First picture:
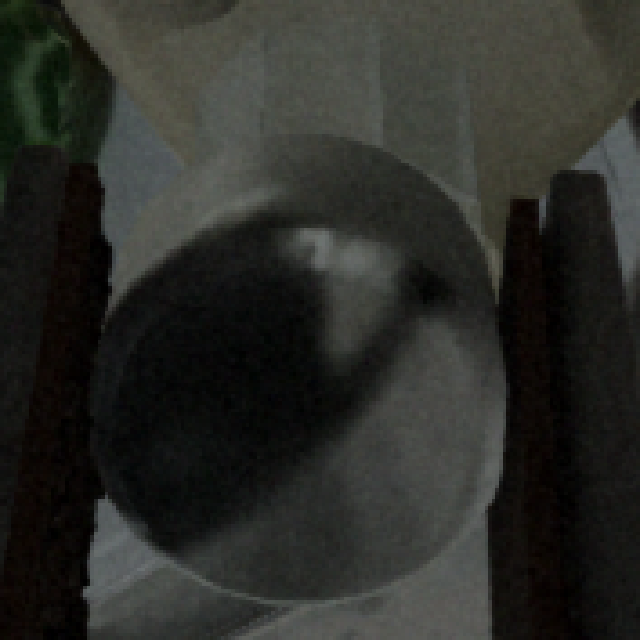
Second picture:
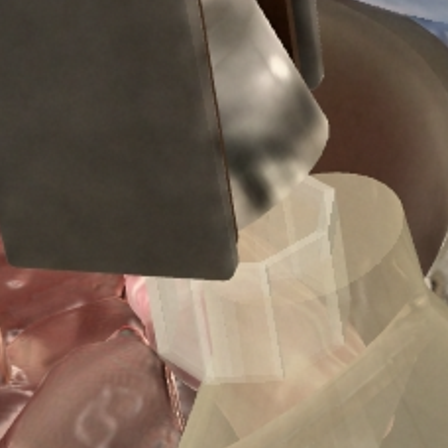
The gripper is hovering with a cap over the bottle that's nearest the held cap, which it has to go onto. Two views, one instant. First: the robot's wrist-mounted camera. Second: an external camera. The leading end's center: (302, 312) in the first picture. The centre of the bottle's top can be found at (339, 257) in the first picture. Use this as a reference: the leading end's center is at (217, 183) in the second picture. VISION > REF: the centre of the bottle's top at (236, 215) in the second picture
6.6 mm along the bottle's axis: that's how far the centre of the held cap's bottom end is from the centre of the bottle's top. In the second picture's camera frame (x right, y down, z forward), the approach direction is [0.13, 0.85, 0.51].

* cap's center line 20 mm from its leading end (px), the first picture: (297, 435)
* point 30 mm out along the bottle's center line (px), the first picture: (342, 565)
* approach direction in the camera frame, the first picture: [0.05, -0.64, 0.77]
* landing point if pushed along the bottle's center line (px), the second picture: (225, 229)
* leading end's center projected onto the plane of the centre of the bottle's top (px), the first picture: (302, 251)

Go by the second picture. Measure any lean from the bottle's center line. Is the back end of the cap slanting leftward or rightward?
It slants leftward.

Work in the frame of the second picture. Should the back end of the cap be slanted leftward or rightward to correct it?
It should be slanted rightward.

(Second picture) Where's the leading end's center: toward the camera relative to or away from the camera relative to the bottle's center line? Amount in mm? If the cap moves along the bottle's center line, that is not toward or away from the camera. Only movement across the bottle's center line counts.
toward, 3 mm

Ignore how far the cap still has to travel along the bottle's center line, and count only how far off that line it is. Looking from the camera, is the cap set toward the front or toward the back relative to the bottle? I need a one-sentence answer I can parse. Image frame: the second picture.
It is set toward the front.

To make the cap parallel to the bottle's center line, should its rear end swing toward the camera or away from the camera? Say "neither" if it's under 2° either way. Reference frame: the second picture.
toward

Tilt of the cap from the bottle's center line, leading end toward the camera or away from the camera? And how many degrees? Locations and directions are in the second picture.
toward, 7°
